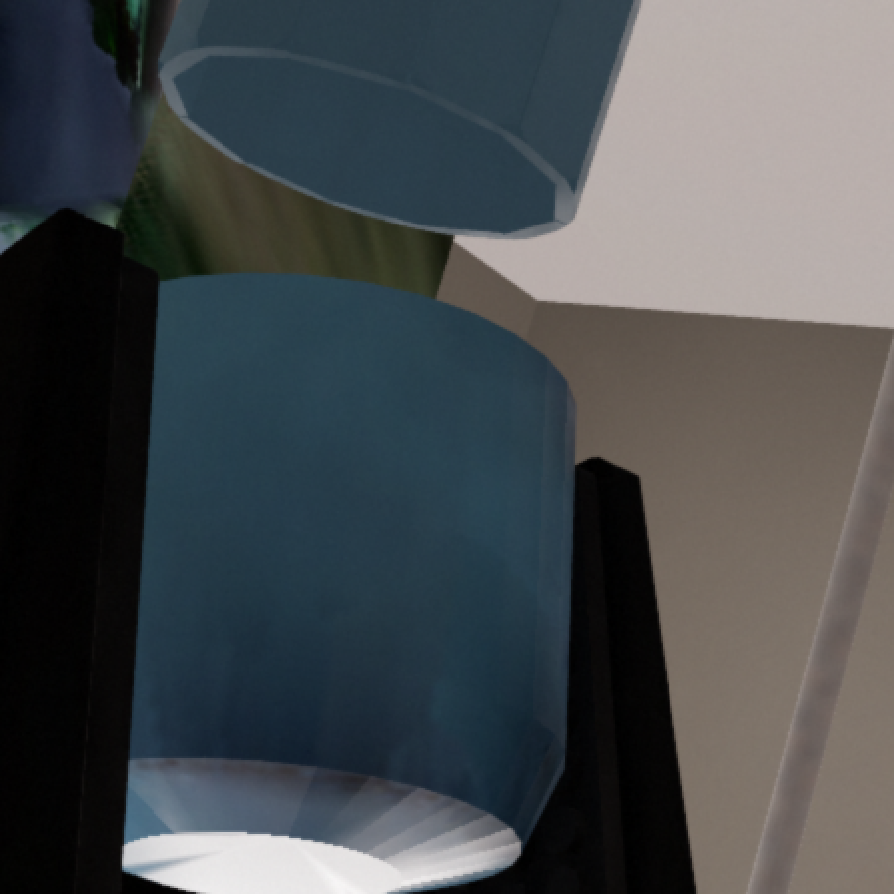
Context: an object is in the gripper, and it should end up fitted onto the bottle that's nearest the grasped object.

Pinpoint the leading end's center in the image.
[302, 407]

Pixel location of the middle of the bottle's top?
[364, 151]

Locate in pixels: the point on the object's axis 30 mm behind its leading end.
[262, 830]

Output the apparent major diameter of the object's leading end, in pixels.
548 px

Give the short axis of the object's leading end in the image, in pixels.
236 px

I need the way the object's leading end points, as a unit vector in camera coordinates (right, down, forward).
[0.07, -0.87, 0.48]

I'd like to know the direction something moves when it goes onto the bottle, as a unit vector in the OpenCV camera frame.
[0.31, -0.92, 0.25]

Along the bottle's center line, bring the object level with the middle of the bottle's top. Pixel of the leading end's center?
[388, 151]

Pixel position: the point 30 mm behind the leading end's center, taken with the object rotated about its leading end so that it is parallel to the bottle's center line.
[162, 823]

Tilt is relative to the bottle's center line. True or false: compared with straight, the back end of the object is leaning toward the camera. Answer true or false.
true

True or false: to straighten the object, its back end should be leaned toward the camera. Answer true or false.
false

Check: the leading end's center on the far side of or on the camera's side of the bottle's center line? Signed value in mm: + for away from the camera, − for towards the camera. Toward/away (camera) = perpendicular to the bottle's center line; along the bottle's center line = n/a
-1.8

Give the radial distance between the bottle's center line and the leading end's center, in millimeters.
2.5 mm
